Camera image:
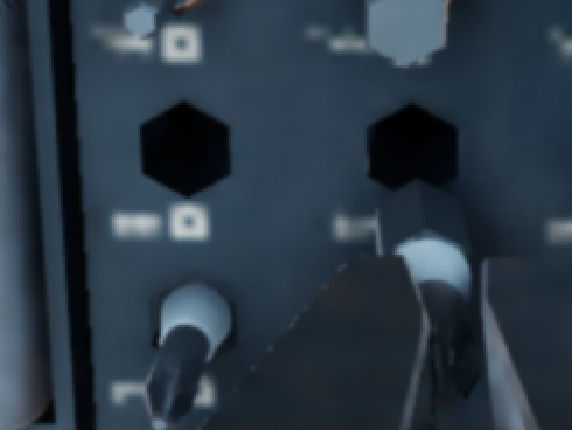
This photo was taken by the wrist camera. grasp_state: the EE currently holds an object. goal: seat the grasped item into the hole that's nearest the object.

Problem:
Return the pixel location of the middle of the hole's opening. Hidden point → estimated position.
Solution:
[412, 152]
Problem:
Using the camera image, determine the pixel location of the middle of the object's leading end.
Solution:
[417, 219]
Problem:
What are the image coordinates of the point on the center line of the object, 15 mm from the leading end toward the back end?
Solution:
[433, 315]
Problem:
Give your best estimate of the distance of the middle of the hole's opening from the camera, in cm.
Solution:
12.0 cm
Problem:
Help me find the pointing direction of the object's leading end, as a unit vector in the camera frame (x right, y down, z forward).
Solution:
[-0.04, -0.24, 0.97]
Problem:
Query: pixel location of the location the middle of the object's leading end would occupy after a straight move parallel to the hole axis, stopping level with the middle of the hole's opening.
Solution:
[418, 204]
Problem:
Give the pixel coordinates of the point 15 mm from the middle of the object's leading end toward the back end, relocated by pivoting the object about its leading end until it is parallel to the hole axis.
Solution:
[411, 313]
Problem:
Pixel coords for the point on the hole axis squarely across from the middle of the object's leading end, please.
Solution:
[411, 166]
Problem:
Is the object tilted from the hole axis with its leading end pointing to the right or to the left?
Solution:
left
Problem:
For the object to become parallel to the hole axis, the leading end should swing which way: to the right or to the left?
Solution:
right
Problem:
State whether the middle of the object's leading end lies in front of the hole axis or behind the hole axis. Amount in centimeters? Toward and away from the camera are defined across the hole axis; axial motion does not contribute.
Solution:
0.43 cm behind
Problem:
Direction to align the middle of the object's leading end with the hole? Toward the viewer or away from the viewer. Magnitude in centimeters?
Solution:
0.43 cm toward
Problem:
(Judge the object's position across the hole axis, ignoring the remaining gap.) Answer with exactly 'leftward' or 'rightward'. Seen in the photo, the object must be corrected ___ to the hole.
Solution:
leftward
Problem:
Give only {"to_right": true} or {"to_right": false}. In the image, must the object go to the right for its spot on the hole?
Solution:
{"to_right": false}
